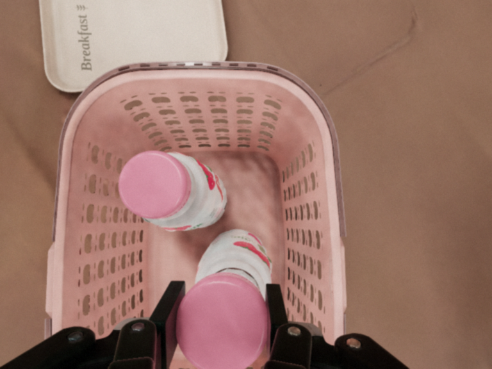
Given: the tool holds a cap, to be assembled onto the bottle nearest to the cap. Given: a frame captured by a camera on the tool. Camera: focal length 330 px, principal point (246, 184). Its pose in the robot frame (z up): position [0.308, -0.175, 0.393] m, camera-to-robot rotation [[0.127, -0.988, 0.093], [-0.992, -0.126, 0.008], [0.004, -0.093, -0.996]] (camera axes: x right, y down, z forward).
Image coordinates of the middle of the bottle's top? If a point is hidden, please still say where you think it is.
(231, 303)
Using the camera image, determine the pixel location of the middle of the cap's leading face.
(224, 316)
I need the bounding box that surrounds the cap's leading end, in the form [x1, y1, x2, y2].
[180, 272, 267, 363]
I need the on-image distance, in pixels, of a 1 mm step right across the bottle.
1.8
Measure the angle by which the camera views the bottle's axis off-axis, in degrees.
15°
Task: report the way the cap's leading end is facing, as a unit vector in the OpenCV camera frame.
[-0.01, 0.17, 0.99]
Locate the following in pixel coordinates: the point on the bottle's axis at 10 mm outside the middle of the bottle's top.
(230, 308)
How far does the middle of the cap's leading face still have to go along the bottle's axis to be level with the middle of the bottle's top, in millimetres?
Can't tell exactly from nearly end-on: roughly 18 to 38 mm. A side view would help.
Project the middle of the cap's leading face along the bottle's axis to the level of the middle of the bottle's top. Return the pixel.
(227, 299)
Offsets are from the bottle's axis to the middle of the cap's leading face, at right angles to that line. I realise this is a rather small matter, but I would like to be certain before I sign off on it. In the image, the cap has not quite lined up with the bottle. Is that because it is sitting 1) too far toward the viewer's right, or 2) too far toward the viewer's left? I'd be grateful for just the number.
2
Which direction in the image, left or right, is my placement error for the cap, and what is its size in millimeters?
Left, 1.9 mm
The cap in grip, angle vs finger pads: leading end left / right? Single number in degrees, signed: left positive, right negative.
+1
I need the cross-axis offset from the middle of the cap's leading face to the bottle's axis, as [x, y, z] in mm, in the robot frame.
[-2.2, -2.2, 0.0]
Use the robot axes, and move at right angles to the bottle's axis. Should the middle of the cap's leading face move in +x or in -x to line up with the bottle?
-x
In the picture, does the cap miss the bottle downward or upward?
It misses upward in the picture.
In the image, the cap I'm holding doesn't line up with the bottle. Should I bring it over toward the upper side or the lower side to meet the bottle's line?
lower
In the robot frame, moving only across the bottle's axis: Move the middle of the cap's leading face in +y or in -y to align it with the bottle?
-y
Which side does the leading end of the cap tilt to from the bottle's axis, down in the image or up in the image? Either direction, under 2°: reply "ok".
down
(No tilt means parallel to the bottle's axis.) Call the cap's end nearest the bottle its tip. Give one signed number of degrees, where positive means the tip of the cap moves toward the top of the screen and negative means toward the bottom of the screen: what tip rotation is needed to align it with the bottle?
4
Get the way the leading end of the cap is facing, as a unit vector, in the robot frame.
[-0.08, -0.01, -1.00]
